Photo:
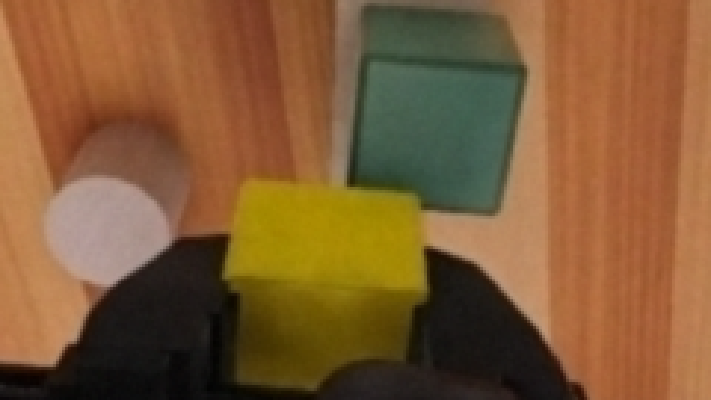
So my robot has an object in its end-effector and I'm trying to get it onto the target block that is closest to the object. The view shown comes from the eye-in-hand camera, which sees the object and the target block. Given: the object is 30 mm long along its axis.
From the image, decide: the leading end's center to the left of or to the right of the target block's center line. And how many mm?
19.1 mm left
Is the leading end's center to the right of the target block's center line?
No
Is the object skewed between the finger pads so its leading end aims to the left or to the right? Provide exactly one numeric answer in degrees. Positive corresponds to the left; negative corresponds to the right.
0
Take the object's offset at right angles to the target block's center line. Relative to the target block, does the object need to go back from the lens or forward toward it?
Forward toward the lens, 13.6 mm.
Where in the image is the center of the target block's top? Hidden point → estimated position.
x=433, y=140
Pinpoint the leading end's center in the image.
x=323, y=256
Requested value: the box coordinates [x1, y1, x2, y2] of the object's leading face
[236, 175, 419, 330]
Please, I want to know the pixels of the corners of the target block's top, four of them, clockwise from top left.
x=360, y=53, x=531, y=67, x=500, y=220, x=343, y=206
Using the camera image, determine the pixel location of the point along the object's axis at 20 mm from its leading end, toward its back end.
x=319, y=323
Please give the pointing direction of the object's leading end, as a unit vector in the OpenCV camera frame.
[0.08, -0.55, 0.83]
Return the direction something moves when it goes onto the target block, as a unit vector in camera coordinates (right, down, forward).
[0.09, -0.53, 0.84]
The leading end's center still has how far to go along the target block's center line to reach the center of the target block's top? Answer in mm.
15.3 mm
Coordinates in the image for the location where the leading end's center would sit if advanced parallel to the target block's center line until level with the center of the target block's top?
x=326, y=214
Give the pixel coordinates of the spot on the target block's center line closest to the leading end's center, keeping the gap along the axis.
x=438, y=178
